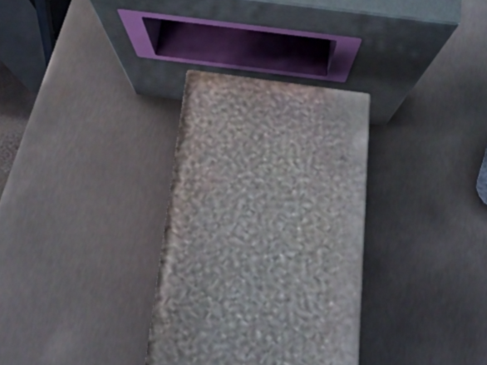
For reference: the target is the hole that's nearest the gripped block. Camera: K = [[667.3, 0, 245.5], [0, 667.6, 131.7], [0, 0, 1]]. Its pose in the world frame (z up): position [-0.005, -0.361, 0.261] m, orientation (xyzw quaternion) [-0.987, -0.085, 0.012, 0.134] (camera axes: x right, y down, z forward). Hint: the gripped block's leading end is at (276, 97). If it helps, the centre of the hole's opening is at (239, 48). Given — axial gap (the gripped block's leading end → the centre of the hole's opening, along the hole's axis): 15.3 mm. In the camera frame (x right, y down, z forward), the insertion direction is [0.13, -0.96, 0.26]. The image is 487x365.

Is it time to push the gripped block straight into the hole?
No. Swing the gripped block's rear end 4° away from the camera, pivoting on its leading end. Shift the gripped block 13.6 mm left and 1.7 mm away from the camera. Then push it straight in.
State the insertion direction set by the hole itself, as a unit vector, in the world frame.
[-0.04, 1.00, 0.00]
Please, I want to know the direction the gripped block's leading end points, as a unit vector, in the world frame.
[-0.04, 1.00, -0.06]
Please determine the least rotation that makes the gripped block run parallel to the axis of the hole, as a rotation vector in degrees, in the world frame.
[4, 0, 0]
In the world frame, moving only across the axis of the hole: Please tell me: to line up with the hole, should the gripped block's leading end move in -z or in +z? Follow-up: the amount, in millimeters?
-z, 1.3 mm
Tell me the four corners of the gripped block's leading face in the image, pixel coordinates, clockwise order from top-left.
(187, 68), (372, 92), (356, 123), (192, 101)
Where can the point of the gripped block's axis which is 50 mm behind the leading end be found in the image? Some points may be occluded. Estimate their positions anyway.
(255, 257)
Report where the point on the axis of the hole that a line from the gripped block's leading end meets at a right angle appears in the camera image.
(233, 93)
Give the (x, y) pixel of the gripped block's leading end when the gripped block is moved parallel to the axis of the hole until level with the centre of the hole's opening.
(282, 52)
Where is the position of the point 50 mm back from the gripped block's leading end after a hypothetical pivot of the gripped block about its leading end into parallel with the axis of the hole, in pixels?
(256, 258)
